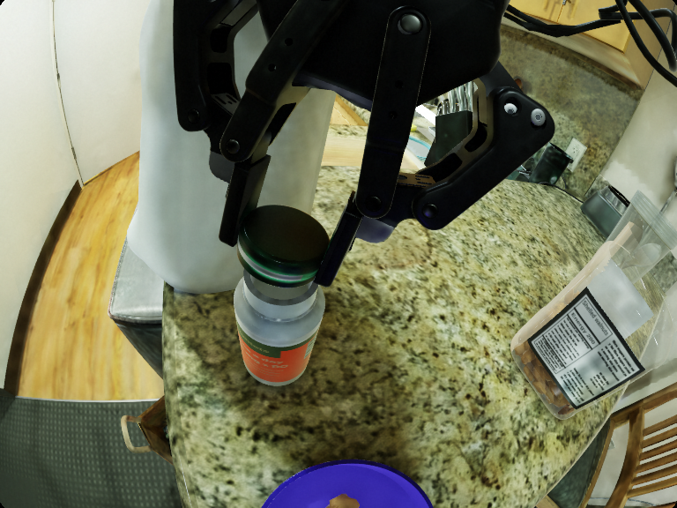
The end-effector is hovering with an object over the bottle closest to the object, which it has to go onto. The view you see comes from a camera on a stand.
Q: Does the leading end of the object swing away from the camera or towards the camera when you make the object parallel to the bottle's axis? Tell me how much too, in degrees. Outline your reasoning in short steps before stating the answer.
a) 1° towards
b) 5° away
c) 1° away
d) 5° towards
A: If it were straight, the object would be seen about 43° from end-on
It's seen about 48° from end-on
Its top leans 48 - 43 = 5° away from the camera, so its leading end points towards the camera
Final answer: b

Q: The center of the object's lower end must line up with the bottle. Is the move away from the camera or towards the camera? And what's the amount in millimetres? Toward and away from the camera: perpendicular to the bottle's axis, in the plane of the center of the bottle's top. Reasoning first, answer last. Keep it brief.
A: Leading end at (279, 253), bottle at (281, 273)
Gap along the axis ≈ 13.6 mm
Pushed straight on, it lands at (278, 272)
Its miss has a component of 0.2 px towards the camera
Scale that way ≈ 1.6 px/mm
Offset = 0.2 / 1.6 = 0.1 mm
Final answer: Away, 0.1 mm

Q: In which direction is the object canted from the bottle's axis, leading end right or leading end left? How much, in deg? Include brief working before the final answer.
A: Leading end at (279, 253)
10 mm back along its center line: (285, 237)
If it were straight, that would be at (281, 238)
The difference has a component of 3.8 px right
At about 2.33 px/mm, that's 3.8 / 2.33 = 1.6 mm
Its top leans asin(1.6 / 10) = 9° that way, so its leading end points left
Final answer: Left, 9°

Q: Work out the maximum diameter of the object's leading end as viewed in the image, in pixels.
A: 87 px

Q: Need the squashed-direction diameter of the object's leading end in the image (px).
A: 59 px

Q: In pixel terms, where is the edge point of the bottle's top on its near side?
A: (279, 305)

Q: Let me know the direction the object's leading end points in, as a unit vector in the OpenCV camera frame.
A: [-0.36, 0.71, 0.61]
